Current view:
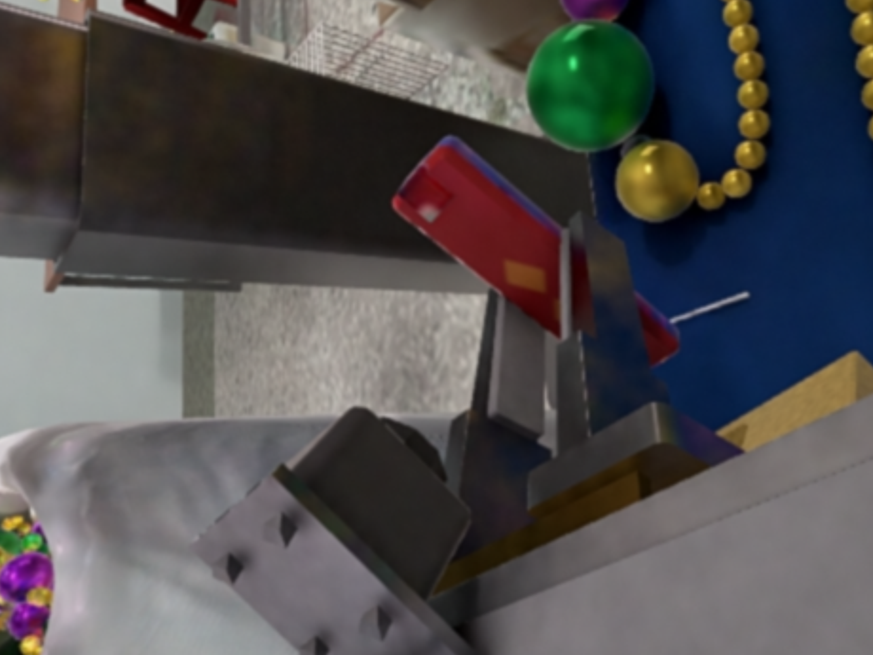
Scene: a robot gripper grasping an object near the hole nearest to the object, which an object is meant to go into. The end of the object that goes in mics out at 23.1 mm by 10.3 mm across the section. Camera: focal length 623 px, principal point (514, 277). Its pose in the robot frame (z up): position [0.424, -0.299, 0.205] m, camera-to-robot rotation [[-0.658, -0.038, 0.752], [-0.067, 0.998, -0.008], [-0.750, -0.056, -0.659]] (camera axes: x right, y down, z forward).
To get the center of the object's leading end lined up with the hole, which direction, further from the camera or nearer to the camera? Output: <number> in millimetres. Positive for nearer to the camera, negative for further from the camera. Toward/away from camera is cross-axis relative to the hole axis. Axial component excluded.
8
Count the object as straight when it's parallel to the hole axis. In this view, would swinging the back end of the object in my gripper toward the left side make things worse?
Yes
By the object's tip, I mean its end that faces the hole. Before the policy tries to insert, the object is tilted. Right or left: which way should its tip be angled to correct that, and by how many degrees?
Left, 6.0 degrees
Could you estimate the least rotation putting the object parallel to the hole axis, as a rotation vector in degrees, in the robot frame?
[14, 14, 5]
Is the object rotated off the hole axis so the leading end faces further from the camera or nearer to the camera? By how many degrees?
19.6° further
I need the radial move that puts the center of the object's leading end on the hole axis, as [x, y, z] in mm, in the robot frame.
[-2.3, 5.3, 9.2]
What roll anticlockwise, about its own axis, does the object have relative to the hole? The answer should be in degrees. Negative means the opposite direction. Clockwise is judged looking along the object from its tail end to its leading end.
2.7
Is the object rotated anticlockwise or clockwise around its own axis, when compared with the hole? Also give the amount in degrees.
2.7° anticlockwise
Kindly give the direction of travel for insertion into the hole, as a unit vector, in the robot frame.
[-0.53, 0.67, -0.51]
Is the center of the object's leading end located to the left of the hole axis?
No
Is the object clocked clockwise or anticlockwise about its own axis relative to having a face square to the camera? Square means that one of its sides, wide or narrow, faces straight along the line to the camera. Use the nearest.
Clockwise
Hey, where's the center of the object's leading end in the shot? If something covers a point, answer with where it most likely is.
(650, 361)
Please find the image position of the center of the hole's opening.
(705, 458)
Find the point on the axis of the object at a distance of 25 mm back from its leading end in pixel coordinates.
(584, 306)
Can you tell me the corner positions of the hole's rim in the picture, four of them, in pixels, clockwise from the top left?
(675, 463), (750, 419), (740, 452), (662, 495)
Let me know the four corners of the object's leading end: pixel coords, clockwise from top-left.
(621, 368), (681, 330), (683, 353), (619, 392)
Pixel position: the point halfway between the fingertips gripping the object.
(553, 269)
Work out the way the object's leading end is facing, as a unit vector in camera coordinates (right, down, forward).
[0.75, 0.61, 0.27]
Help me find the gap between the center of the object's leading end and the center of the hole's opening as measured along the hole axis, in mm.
26
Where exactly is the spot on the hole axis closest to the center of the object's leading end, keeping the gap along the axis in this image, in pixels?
(634, 384)
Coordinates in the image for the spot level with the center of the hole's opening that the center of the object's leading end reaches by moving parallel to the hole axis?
(718, 431)
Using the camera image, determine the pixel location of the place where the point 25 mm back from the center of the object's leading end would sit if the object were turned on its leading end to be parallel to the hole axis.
(586, 294)
